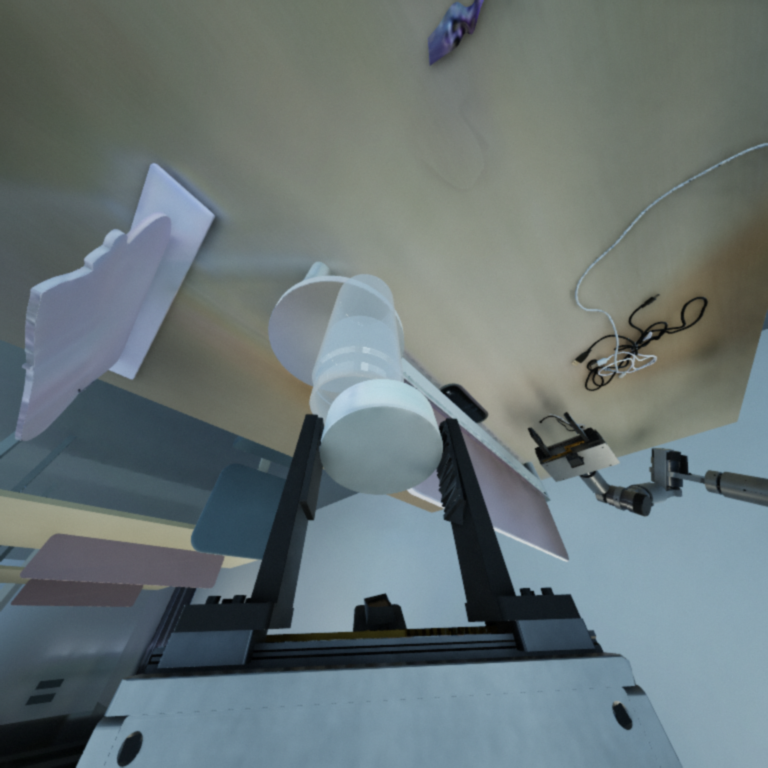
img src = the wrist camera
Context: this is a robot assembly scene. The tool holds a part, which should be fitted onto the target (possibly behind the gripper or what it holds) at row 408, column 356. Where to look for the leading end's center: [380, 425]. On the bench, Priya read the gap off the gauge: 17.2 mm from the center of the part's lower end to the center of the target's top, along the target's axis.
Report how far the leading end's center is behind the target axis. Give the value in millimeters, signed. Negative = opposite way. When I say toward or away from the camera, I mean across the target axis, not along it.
-4

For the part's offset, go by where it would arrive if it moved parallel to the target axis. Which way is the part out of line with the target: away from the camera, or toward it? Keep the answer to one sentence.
It is out of line toward the camera.

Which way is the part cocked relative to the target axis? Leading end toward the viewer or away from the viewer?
Away

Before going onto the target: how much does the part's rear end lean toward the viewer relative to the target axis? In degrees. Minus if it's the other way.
15
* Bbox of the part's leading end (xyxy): [326, 379, 434, 462]
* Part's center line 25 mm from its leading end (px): [382, 454]
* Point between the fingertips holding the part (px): [381, 431]
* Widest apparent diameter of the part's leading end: 107 px
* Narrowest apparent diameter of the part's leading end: 83 px
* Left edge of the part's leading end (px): [326, 424]
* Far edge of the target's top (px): [356, 433]
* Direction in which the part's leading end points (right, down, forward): [-0.04, -0.50, 0.86]
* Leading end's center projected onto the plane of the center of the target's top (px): [380, 405]
